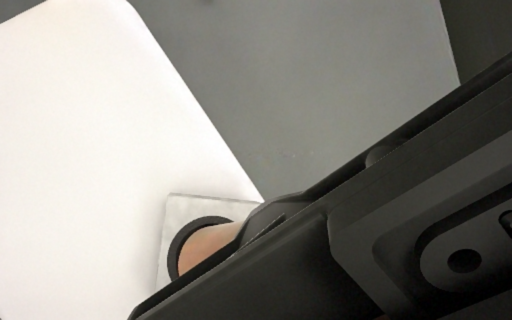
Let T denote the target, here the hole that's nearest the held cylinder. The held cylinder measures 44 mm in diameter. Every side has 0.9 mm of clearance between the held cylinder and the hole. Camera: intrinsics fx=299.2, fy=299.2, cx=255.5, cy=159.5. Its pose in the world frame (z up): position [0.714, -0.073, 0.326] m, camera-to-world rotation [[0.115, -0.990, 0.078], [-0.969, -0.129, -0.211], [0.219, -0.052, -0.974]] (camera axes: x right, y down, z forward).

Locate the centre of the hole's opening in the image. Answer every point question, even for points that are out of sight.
(211, 258)

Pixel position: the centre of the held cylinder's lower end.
(212, 262)

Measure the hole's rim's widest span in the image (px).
73 px

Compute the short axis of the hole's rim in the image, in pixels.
68 px

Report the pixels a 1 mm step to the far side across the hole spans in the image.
1.5

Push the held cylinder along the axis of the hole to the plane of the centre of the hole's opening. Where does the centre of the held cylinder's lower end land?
(211, 257)

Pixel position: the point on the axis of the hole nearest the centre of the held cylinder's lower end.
(212, 263)

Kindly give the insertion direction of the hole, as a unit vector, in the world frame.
[0.00, 0.00, -1.00]

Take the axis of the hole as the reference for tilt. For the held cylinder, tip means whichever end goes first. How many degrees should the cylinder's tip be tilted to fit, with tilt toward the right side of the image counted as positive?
23°

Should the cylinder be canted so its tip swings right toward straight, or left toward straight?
Right

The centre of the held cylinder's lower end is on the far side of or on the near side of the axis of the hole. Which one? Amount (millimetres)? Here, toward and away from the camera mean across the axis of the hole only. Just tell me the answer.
Near side, 0.4 mm

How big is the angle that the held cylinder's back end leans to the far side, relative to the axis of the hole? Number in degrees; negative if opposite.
-7

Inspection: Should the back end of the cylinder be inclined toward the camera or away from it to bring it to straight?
The back end should be inclined 7° away from the camera.

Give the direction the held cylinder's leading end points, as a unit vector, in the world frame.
[-0.25, 0.31, -0.92]
